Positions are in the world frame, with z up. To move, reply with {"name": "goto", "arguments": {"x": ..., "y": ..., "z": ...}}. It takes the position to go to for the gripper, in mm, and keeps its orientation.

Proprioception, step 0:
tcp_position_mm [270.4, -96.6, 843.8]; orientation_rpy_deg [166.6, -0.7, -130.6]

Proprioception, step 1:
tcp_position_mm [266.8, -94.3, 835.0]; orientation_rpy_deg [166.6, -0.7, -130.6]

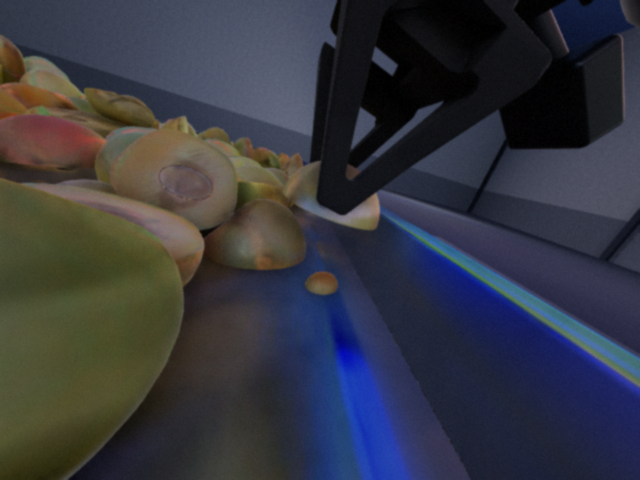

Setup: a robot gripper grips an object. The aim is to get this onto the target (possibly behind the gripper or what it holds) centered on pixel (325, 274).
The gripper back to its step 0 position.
{"name": "goto", "arguments": {"x": 270.4, "y": -96.6, "z": 843.8}}

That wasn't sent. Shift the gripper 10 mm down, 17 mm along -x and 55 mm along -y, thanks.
{"name": "goto", "arguments": {"x": 249.8, "y": -149.3, "z": 825.0}}
